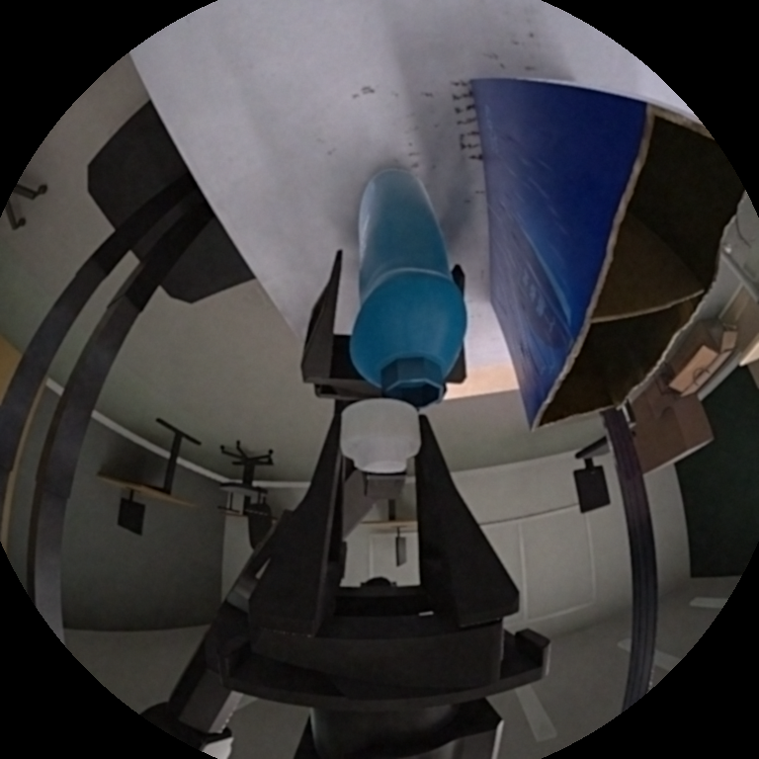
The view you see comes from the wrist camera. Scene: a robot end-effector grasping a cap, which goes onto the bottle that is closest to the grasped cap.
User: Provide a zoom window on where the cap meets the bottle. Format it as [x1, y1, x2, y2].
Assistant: [320, 300, 530, 510]
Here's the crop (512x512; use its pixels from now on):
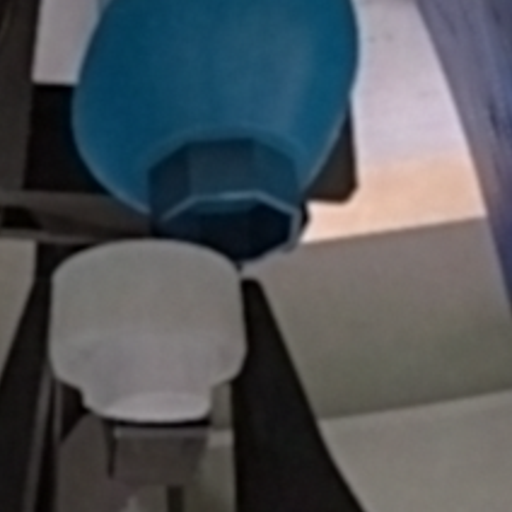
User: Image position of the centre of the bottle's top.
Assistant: (226, 233)
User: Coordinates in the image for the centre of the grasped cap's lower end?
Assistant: (146, 287)
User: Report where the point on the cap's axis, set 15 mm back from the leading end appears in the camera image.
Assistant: (147, 371)
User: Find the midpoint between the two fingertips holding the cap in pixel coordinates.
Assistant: (146, 291)
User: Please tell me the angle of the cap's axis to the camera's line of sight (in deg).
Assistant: 64
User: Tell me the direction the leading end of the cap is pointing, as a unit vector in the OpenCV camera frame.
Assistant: [-0.01, -0.83, 0.56]
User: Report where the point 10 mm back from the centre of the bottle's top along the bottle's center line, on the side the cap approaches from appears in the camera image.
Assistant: (230, 288)
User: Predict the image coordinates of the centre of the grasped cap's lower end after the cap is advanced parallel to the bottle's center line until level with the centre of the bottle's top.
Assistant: (145, 254)
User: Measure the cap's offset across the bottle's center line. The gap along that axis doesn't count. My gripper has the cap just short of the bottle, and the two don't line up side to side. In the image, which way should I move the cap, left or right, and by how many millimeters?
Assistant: Right, 13.9 mm
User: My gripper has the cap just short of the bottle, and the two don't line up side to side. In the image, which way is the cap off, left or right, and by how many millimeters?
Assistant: Left, 13.9 mm
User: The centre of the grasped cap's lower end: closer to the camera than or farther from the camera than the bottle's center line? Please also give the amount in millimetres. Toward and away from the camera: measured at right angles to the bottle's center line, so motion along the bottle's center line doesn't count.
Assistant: 6.0 mm farther
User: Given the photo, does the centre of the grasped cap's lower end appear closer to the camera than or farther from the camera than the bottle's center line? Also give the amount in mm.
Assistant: 6.0 mm farther
